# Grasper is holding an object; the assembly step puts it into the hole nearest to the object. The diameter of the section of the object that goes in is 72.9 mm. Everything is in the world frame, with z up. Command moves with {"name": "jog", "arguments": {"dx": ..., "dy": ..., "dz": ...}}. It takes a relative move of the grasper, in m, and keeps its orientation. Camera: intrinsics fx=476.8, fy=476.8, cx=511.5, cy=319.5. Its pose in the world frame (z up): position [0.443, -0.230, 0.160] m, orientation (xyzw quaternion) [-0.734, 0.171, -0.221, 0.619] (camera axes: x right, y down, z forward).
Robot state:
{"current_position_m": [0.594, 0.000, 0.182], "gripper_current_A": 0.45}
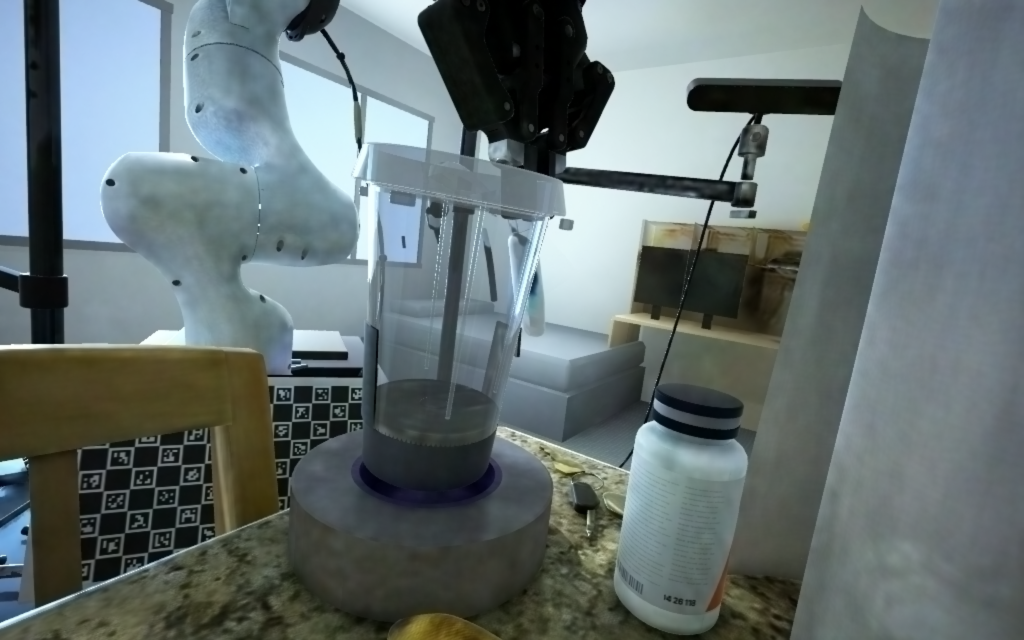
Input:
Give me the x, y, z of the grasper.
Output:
[0.594, 0.000, 0.182]
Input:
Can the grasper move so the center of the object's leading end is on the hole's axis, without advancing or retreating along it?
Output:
{"name": "jog", "arguments": {"dx": 0.001, "dy": -0.003, "dz": 0.000}}
